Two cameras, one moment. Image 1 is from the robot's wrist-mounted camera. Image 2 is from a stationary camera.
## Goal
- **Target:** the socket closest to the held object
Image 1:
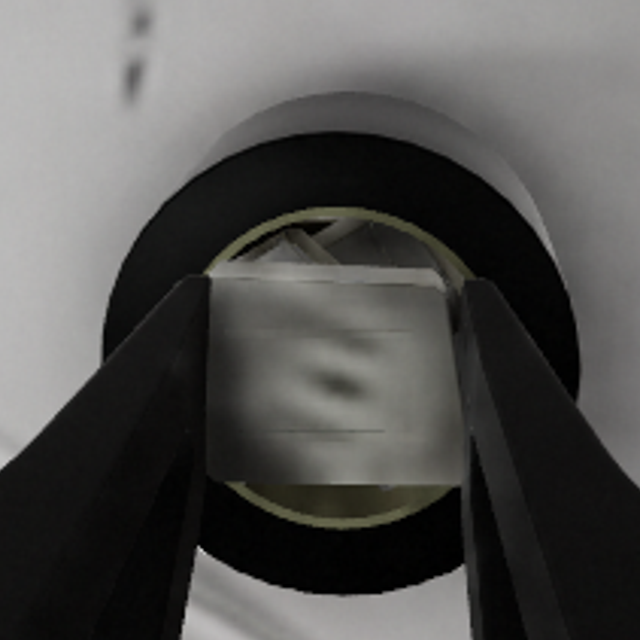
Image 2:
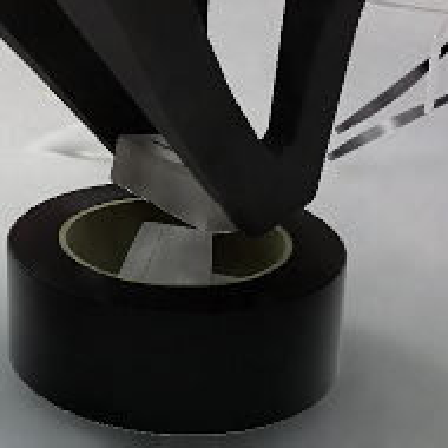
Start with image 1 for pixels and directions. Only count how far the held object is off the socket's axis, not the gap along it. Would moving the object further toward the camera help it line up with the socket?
No

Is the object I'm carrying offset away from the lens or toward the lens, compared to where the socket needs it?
It's offset toward the lens.

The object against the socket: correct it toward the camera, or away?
away

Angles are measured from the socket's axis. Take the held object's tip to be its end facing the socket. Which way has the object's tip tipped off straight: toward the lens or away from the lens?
Away from the lens, by 12°.

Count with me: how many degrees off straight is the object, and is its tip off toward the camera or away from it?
12 degrees, away from the camera.

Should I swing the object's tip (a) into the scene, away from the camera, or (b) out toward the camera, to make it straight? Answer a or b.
b
